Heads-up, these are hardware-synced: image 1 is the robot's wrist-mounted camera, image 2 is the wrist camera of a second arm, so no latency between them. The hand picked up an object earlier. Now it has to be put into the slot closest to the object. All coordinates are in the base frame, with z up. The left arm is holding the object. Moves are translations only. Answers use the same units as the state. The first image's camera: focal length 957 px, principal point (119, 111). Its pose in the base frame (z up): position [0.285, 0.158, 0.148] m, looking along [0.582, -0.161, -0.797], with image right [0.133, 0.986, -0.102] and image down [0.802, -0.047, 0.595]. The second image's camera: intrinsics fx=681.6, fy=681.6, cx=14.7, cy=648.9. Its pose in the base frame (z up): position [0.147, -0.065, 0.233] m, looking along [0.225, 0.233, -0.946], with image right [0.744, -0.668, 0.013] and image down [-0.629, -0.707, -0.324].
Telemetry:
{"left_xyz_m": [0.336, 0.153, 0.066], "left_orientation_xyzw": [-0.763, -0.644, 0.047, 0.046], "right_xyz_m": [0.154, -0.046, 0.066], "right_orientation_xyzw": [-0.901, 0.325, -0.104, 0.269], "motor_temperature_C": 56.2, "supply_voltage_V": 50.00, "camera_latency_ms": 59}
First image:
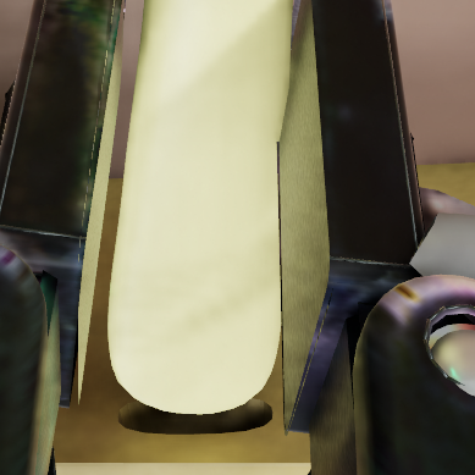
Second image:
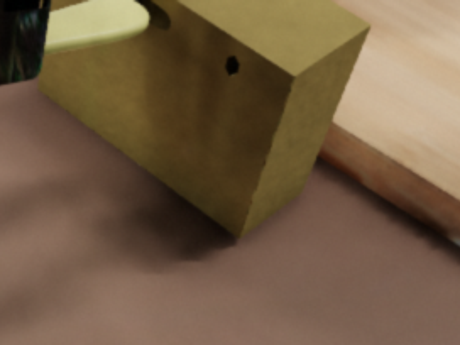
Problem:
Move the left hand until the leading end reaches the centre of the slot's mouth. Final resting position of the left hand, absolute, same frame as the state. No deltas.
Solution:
[0.340, 0.154, 0.064]
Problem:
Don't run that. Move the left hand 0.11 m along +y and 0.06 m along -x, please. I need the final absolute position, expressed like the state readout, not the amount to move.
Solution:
[0.276, 0.263, 0.066]
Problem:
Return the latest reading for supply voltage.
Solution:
50.00 V
